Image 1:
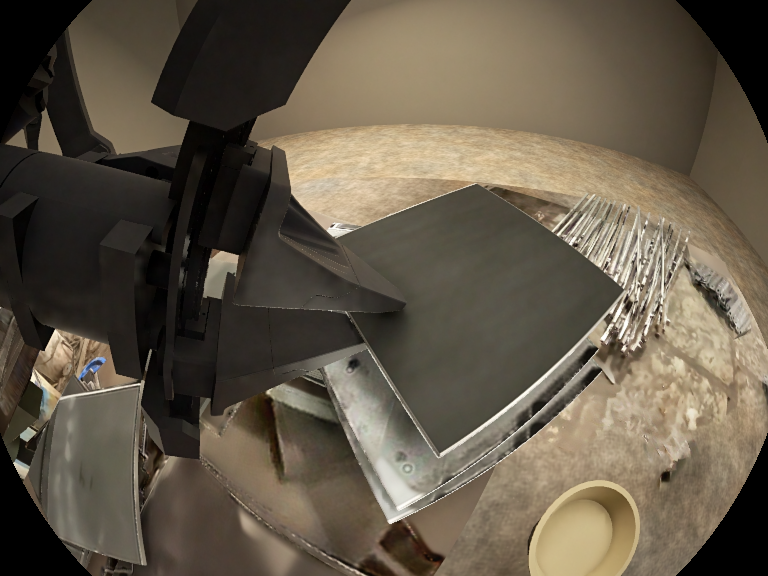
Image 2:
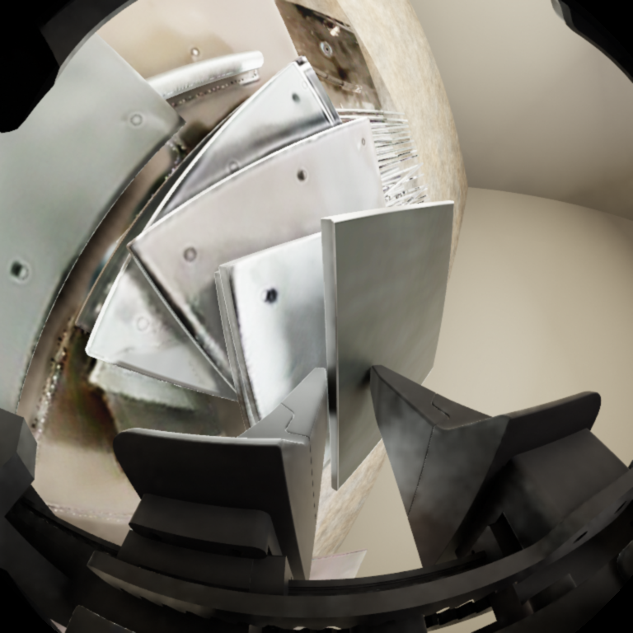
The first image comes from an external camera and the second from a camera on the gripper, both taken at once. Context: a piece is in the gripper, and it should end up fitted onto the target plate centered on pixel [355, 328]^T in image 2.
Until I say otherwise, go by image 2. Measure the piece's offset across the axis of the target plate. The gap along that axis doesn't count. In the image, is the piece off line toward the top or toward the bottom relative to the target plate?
Toward the top

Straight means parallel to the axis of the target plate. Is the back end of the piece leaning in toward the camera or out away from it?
toward

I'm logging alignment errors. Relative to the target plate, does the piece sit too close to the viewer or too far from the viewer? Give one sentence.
It sits too far from the viewer.

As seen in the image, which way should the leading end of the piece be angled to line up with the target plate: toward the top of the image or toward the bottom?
bottom

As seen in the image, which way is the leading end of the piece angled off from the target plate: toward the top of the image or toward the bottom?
top

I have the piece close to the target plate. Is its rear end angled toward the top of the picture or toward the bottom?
Bottom
